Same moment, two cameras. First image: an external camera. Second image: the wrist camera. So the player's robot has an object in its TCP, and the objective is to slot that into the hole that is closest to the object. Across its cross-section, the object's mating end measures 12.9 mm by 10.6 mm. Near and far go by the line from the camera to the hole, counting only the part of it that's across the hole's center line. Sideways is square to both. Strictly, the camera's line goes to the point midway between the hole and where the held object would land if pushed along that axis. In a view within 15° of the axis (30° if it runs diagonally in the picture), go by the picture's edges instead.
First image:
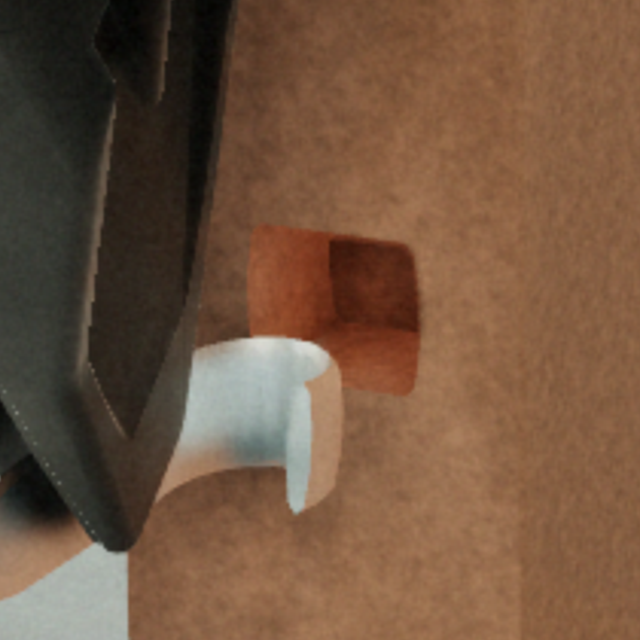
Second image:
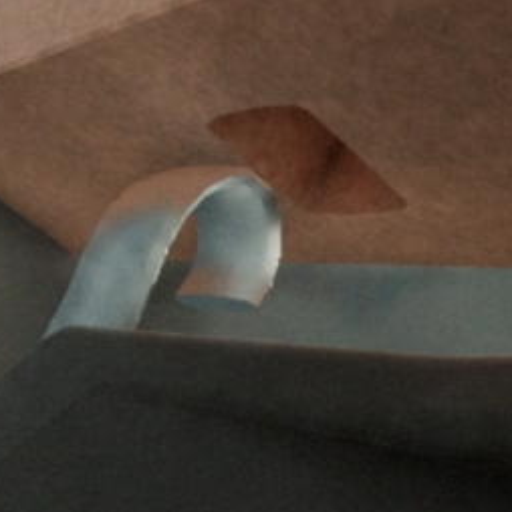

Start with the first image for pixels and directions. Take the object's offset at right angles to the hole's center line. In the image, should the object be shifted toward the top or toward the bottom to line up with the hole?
Toward the top

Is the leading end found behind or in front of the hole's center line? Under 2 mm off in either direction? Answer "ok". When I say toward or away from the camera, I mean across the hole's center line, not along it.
Behind

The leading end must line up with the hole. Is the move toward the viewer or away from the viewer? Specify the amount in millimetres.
Toward, 5.8 mm

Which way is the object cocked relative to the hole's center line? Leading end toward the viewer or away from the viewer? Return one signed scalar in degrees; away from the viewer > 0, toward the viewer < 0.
+1

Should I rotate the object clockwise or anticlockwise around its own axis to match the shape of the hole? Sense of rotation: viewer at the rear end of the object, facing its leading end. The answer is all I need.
Anticlockwise

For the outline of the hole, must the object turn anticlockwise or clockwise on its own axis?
Anticlockwise

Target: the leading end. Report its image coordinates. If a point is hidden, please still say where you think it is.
(301, 401)

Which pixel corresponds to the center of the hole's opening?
(333, 309)

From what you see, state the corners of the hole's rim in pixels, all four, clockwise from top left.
(246, 221), (418, 245), (420, 398), (249, 373)

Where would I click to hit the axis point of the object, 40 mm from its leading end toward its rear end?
(53, 555)

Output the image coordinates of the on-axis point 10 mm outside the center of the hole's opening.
(274, 347)

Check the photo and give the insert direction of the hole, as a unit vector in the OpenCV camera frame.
[0.43, -0.26, 0.87]

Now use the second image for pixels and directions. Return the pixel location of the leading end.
(225, 177)

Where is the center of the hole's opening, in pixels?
(303, 163)

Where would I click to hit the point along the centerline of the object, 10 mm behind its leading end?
(176, 276)

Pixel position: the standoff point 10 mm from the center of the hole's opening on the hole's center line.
(254, 267)

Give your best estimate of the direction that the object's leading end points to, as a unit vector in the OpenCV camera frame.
[0.44, -0.81, 0.39]

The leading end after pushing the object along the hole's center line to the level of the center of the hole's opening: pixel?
(234, 158)

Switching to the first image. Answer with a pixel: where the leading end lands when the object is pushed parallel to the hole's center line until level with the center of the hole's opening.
(313, 393)
